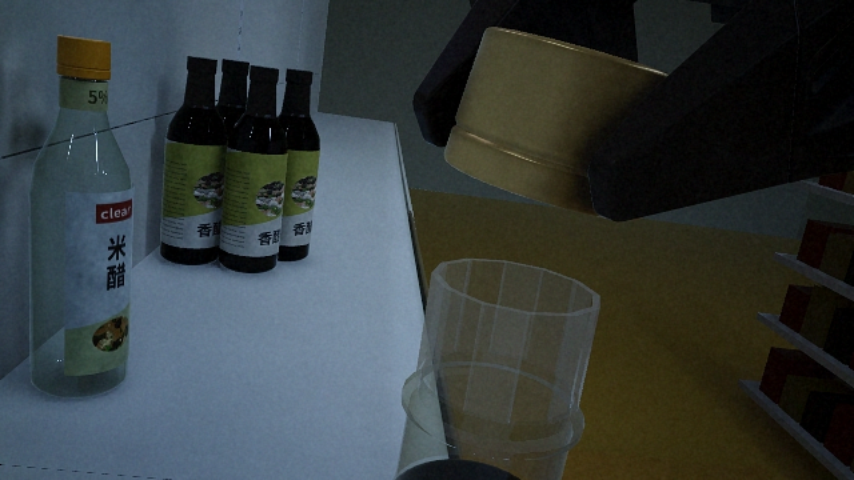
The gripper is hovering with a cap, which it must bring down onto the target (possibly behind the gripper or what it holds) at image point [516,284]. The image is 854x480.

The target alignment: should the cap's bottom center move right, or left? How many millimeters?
Left, 1.3 mm
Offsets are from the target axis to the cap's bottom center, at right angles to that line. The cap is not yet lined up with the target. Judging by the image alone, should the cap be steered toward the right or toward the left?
Toward the left
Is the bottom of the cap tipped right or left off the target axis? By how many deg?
Left, 7°
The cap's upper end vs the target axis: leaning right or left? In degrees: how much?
Right, 7°
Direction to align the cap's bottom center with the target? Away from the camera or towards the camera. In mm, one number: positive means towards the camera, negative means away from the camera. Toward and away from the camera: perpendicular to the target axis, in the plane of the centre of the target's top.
-0.9
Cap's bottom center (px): x=541, y=186
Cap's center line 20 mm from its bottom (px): x=577, y=77
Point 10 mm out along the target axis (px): x=525, y=233
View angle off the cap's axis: 82°
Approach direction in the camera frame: [-0.14, 0.96, 0.25]
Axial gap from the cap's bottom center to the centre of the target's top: 19.3 mm
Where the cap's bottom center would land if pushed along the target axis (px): x=523, y=286
